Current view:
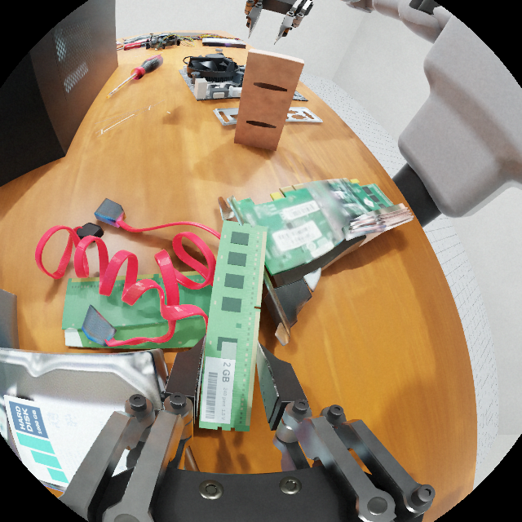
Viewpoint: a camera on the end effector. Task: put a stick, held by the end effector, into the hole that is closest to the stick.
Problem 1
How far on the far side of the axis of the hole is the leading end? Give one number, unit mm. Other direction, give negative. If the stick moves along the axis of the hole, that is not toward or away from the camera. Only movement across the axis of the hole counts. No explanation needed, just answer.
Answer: 0
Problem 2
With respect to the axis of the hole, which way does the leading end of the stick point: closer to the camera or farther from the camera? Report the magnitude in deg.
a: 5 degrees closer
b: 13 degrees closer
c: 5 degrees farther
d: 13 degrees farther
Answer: a
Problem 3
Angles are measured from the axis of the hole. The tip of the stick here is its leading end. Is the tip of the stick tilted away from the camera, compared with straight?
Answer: No
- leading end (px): [245, 223]
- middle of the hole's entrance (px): [261, 124]
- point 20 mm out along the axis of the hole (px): [259, 133]
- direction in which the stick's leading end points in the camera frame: [0.10, -0.93, 0.34]
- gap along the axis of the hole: 136 mm
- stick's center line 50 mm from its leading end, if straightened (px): [235, 295]
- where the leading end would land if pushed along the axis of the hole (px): [261, 124]
